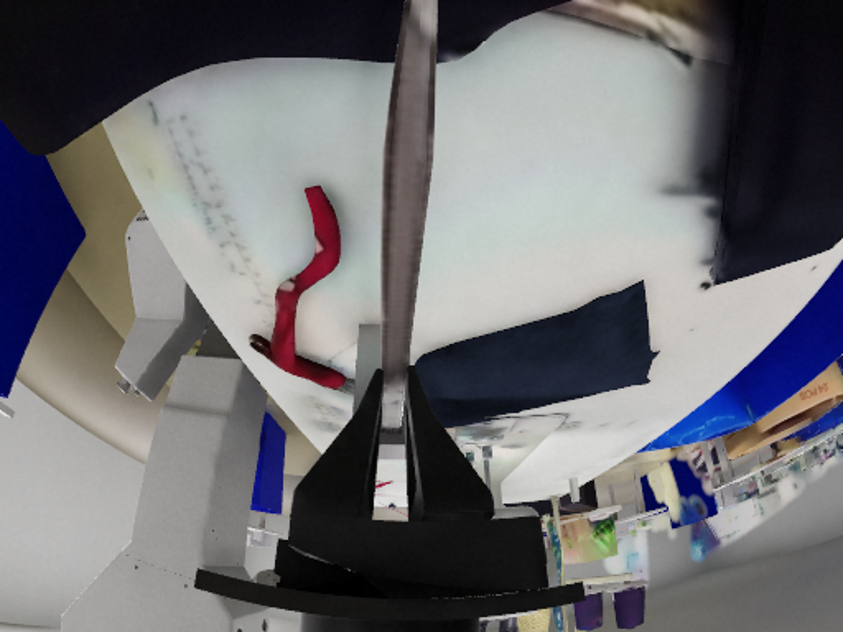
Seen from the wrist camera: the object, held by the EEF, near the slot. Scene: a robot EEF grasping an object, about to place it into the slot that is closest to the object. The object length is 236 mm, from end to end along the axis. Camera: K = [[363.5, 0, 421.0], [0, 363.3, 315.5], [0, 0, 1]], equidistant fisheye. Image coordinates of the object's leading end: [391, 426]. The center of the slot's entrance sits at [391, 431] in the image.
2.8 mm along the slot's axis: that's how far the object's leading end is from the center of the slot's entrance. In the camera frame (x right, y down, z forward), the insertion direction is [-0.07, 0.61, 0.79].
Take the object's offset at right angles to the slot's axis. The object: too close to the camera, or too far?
Too far

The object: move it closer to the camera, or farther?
Closer

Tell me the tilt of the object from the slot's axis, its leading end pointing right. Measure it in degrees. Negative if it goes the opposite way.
-1

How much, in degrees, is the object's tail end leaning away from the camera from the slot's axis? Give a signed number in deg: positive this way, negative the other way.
-1

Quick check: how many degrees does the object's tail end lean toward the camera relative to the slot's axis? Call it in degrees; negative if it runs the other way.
1

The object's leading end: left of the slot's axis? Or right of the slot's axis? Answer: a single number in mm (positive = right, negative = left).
0
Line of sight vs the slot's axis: 20°
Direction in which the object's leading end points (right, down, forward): [-0.09, 0.59, 0.80]
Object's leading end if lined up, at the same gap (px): [391, 429]
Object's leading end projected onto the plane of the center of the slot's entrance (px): [391, 427]
